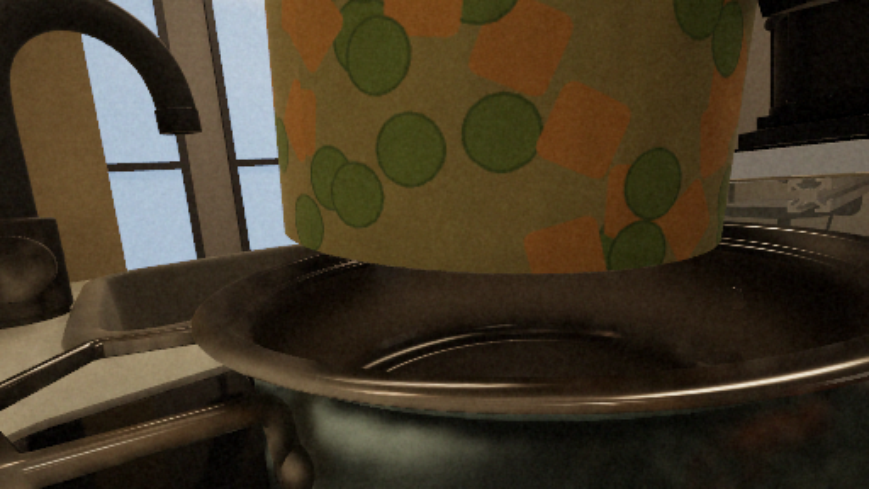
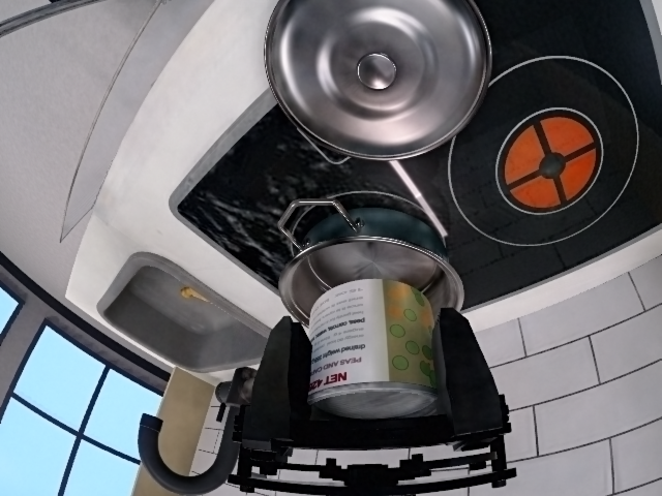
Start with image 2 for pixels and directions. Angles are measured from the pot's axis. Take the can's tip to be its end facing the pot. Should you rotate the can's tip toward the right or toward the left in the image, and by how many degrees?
Toward the right, 5°
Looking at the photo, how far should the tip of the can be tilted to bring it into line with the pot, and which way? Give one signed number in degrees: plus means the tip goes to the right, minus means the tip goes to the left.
5°
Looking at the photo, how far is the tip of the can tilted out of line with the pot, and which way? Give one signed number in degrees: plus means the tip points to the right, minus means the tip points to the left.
-5°
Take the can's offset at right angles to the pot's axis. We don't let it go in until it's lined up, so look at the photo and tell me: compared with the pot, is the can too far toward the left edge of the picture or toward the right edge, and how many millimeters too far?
Toward the right edge, 1.4 mm
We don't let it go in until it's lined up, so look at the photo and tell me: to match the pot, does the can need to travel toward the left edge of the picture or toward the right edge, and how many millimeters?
Toward the left edge, 1.4 mm
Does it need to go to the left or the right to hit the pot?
left
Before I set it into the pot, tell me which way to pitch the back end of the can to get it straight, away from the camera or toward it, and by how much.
Away from the camera by 5°
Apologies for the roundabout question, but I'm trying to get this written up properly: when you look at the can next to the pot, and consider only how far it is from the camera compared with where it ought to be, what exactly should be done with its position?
Move it closer to the camera
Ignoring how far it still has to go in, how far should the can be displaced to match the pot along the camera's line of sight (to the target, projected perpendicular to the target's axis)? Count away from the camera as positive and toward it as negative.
-4.9 mm
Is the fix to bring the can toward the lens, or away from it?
Toward the lens, 4.9 mm.
